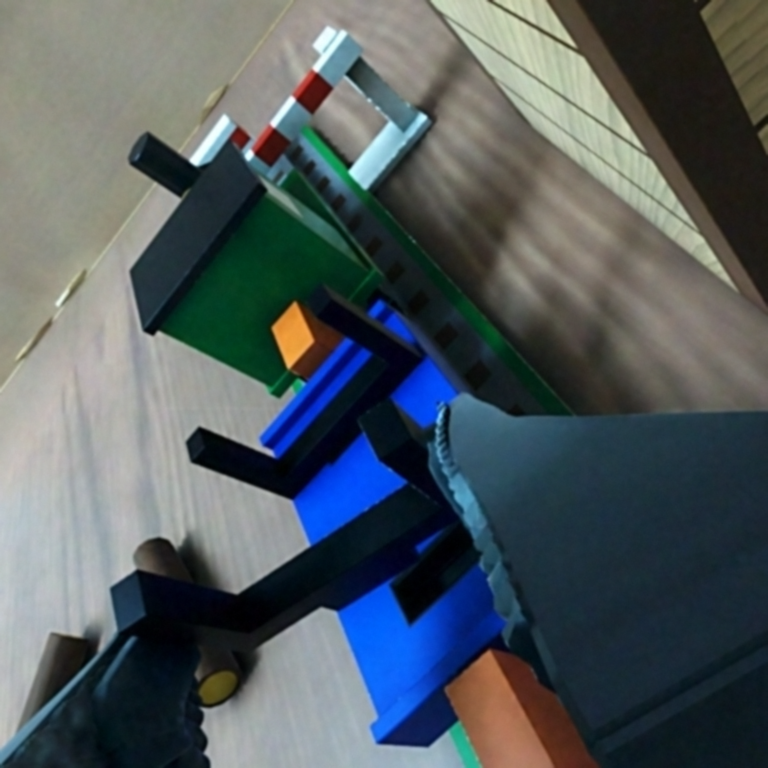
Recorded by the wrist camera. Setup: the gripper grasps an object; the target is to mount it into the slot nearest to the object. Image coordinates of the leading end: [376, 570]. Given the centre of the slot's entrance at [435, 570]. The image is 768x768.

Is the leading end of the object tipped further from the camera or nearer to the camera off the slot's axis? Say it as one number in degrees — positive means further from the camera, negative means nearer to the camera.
16

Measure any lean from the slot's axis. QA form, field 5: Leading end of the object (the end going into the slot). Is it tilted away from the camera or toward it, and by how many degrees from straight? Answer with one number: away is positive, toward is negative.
16°

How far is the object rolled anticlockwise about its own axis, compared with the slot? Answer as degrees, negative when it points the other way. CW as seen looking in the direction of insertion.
-7

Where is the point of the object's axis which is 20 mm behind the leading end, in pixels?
[327, 549]

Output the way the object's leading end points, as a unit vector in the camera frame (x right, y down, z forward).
[0.42, 0.41, 0.81]

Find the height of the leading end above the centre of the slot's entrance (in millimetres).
16.6

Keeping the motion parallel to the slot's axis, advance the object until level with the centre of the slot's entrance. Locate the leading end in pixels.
[427, 586]

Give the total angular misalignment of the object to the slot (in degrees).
16
